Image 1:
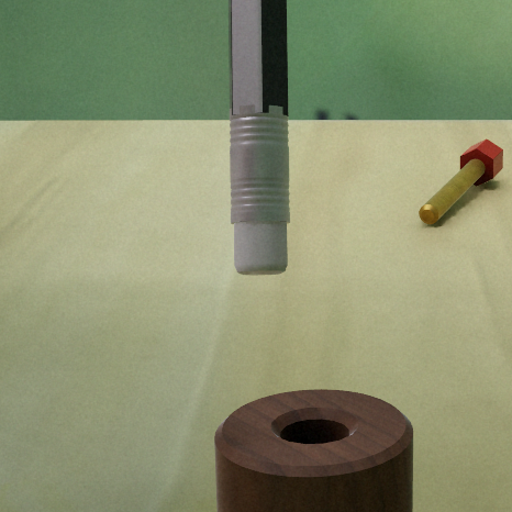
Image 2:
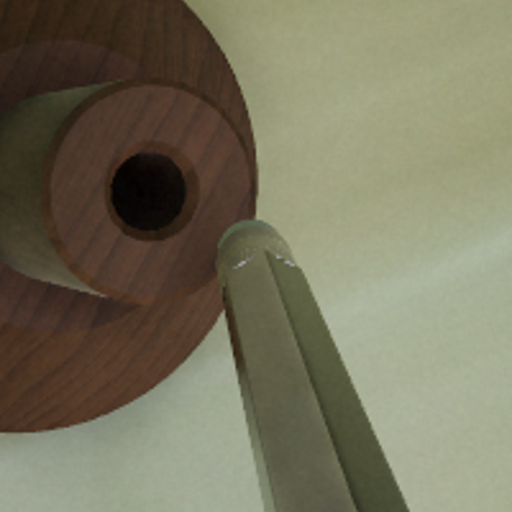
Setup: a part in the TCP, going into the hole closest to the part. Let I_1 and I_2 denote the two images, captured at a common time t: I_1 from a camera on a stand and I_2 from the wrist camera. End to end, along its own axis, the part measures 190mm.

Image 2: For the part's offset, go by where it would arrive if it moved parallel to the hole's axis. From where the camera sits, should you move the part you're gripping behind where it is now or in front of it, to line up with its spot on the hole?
In front

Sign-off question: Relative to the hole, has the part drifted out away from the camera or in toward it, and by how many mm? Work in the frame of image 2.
Out away from the camera, 4 mm

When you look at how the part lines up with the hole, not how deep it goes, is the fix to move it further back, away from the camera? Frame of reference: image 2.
No

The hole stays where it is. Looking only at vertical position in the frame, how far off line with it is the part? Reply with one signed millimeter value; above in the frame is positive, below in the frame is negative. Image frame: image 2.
-5 mm

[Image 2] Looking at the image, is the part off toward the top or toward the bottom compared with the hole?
It's off toward the bottom of the image.

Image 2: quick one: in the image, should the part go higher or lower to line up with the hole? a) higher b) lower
a

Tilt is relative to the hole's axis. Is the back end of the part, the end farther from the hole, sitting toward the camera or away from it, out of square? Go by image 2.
Toward the camera

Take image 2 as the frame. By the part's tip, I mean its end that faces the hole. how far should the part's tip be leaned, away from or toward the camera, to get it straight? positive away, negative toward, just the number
-18°

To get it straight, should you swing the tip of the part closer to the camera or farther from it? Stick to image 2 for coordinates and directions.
closer

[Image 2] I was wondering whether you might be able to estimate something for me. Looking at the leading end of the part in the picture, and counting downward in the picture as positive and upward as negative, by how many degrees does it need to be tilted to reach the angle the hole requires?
+10°

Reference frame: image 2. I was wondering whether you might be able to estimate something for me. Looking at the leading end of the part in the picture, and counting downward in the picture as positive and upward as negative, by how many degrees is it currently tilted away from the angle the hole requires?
-10°
